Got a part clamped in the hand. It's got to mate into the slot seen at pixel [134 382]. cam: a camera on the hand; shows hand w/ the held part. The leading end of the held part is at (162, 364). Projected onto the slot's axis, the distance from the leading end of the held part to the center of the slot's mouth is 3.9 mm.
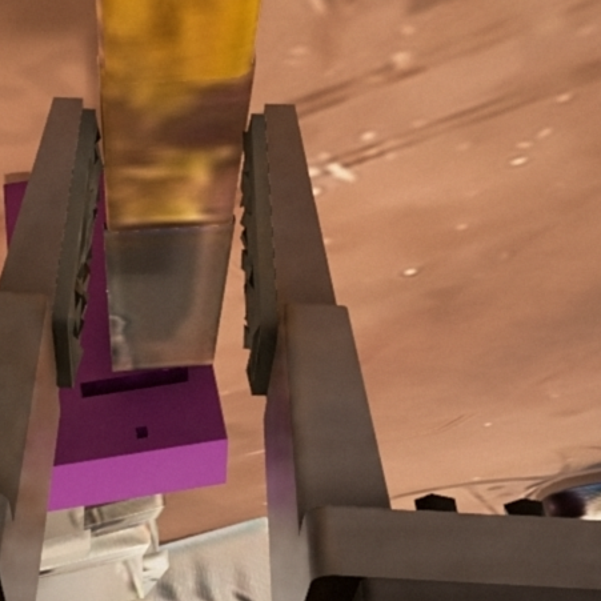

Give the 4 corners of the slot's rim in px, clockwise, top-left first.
(79, 383), (187, 366), (190, 381), (80, 398)
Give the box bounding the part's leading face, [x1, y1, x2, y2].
[113, 357, 212, 371]
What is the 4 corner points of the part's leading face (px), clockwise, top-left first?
(113, 365), (211, 357), (212, 364), (113, 371)
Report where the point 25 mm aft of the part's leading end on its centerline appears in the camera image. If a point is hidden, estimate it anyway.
(165, 316)
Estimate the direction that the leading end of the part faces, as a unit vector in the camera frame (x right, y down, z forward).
[0.00, 0.58, 0.81]
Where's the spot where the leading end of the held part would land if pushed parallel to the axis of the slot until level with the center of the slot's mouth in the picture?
(163, 371)
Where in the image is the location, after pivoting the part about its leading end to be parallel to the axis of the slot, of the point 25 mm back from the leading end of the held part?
(158, 314)
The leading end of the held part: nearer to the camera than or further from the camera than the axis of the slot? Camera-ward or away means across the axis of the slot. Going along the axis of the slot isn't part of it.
Further
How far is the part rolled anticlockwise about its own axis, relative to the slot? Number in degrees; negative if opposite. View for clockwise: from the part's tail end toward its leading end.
-3.6
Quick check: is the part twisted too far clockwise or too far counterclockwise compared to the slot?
clockwise
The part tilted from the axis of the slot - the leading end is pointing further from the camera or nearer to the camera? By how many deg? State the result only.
Further, 1.4 degrees
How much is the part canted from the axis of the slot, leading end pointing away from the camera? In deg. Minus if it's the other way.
1.4
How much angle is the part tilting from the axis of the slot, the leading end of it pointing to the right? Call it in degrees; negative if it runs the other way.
-3.1
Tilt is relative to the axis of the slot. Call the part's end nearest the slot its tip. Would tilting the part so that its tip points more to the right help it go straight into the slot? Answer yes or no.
yes
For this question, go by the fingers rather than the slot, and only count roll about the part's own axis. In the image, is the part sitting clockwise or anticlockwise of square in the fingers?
anticlockwise
